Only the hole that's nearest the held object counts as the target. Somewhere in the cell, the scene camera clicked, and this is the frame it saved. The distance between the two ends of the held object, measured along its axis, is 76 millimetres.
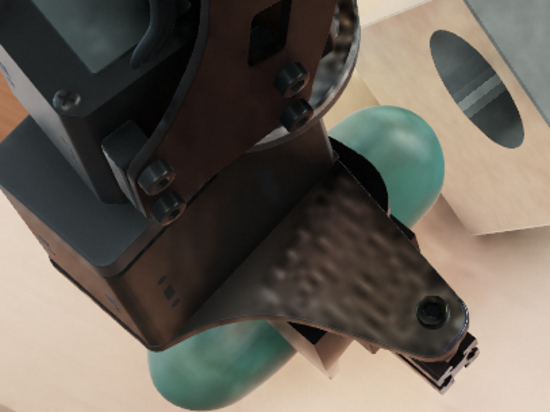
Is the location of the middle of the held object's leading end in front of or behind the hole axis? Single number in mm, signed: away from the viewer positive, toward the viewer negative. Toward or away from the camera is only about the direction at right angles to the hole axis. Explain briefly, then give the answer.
Leading end at [425, 122], hole at [476, 89]
Gap along the axis ≈ 11.7 mm
Pushed straight in, it lands at [467, 89]
Its miss has a component of 7.1 px away from the viewer
Scale that way ≈ 1.94 px/mm
Offset = 7.1 / 1.94 = 3.7 mm
=> 3.7
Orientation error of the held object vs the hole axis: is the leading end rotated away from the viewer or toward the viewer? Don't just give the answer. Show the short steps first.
If it were straight, the held object would be seen about 68° from end-on
It's seen about 78° from end-on
Its rear end leans 78 - 68 = 10° away from the viewer, so its leading end points toward the viewer
=> toward
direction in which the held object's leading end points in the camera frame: [0.68, -0.70, 0.20]
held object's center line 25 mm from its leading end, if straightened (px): [333, 194]
